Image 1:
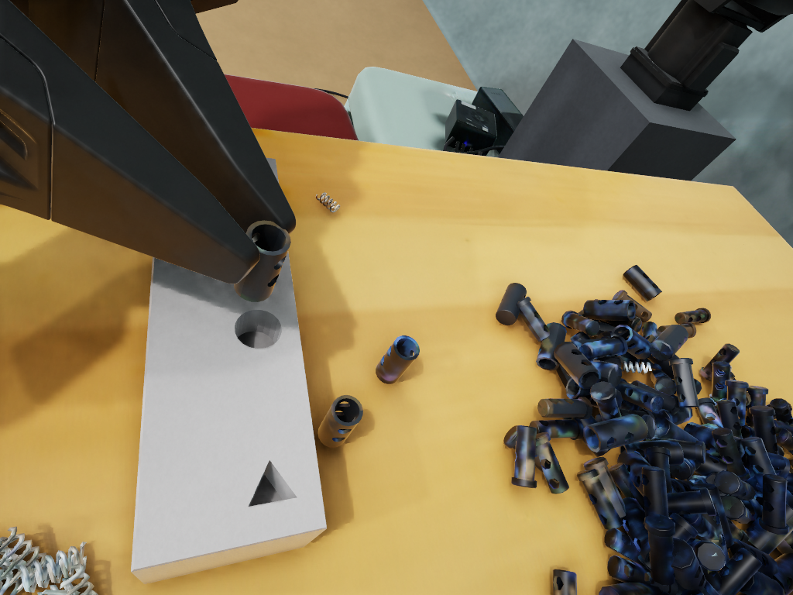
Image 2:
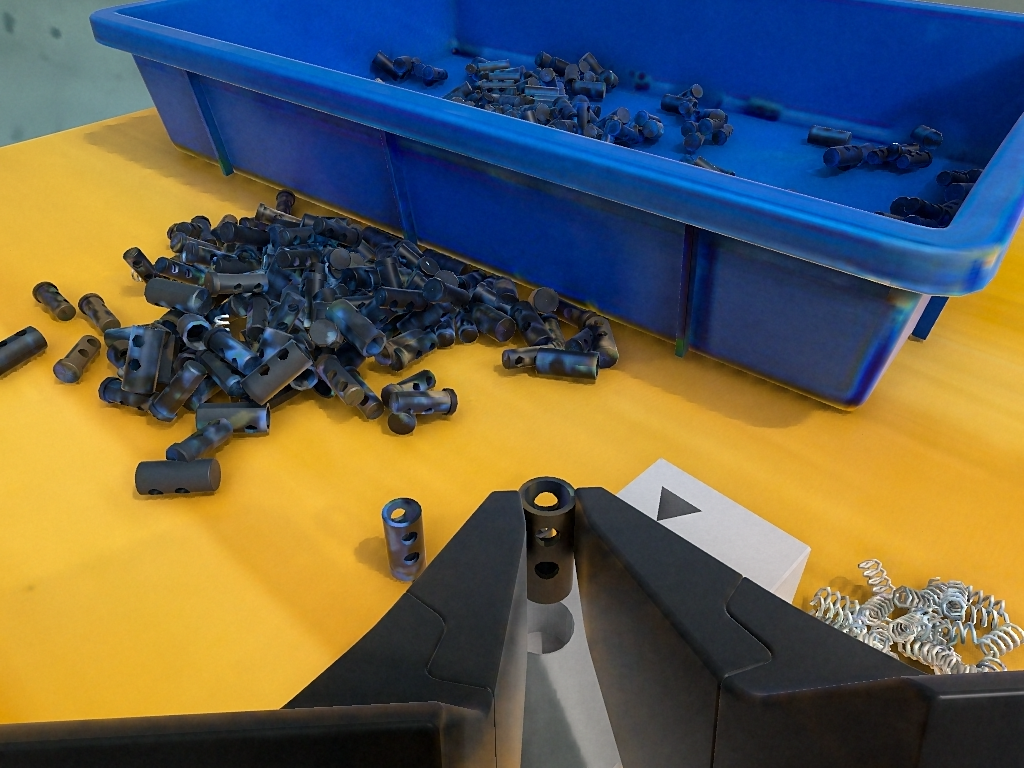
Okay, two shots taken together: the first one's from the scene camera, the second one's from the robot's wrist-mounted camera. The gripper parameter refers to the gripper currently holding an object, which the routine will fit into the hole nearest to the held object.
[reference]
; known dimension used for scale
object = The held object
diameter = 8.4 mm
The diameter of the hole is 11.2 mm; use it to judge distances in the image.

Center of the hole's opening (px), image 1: (258, 328)
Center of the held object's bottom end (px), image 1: (253, 286)
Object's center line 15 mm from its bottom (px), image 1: (266, 246)
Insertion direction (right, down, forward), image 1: [-0.34, 0.57, 0.75]
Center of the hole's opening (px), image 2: (541, 623)
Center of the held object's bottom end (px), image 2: (545, 584)
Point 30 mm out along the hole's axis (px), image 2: (543, 502)
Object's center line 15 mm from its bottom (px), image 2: (546, 511)
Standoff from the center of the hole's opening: 1.50 cm
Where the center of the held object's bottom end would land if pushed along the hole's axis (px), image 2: (543, 640)
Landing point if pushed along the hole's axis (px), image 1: (247, 321)

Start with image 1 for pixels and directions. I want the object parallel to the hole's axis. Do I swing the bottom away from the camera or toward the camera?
Toward

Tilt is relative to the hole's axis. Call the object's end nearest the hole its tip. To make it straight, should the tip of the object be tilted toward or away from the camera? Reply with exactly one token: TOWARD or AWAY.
TOWARD

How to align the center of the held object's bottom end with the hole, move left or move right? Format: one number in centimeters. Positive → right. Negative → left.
0.29

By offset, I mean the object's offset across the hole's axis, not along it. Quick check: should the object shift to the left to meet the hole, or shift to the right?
It should shift to the right.

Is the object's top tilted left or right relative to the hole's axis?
Right

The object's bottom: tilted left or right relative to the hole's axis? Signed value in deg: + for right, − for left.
-5

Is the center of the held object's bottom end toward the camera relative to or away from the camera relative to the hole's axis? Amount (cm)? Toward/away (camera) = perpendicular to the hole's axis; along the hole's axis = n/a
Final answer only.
Away, 0.15 cm

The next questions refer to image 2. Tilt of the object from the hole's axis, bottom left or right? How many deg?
0 deg

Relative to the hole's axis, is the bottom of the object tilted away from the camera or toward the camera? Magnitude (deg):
Toward, 6 deg

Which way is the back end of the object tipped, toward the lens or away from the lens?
Away from the lens

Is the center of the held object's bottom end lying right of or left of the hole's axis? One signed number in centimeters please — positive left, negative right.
-0.05
